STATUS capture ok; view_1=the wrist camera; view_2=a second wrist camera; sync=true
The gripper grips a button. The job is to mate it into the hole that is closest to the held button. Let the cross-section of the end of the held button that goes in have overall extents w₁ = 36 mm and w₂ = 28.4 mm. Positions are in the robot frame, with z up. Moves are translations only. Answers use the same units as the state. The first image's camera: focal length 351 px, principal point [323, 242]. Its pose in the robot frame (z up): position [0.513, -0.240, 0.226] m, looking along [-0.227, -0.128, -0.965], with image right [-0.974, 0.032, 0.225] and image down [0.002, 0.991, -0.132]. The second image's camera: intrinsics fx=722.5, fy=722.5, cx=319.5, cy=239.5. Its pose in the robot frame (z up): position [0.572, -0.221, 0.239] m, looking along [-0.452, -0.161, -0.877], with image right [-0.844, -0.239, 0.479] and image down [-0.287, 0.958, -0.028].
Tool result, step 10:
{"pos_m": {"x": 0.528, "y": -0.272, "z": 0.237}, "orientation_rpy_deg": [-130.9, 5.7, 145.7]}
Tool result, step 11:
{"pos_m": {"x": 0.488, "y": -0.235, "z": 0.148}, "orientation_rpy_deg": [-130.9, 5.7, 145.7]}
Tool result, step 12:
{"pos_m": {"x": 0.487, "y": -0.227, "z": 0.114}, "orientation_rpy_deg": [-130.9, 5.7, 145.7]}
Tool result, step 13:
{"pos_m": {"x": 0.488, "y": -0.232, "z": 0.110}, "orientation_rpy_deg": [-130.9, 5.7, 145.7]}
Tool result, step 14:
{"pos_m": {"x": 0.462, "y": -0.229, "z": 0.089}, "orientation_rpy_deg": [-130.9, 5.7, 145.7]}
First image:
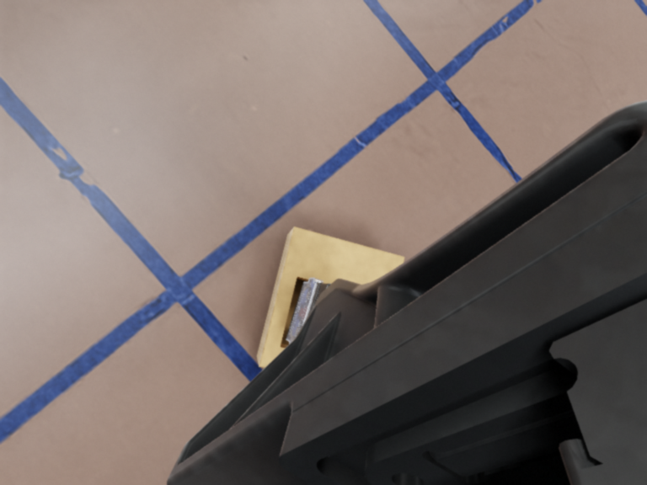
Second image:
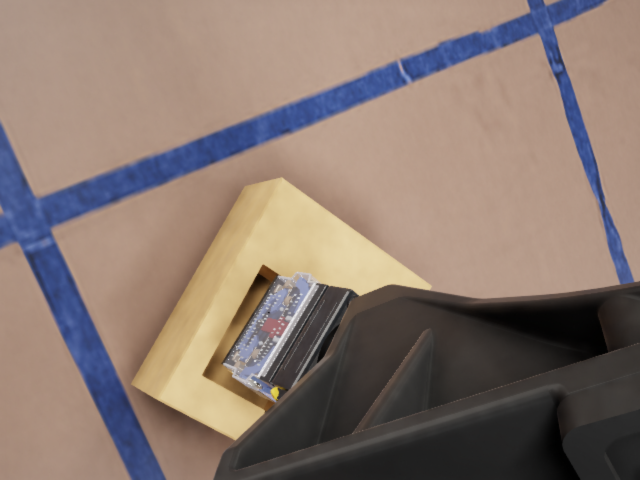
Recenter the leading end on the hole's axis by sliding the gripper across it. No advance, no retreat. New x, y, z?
{"x": 0.462, "y": -0.229, "z": 0.089}

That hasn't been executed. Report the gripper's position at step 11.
{"x": 0.488, "y": -0.235, "z": 0.148}

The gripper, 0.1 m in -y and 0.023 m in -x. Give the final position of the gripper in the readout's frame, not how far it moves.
{"x": 0.439, "y": -0.329, "z": 0.089}

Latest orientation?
[-130.9, 5.7, 145.7]
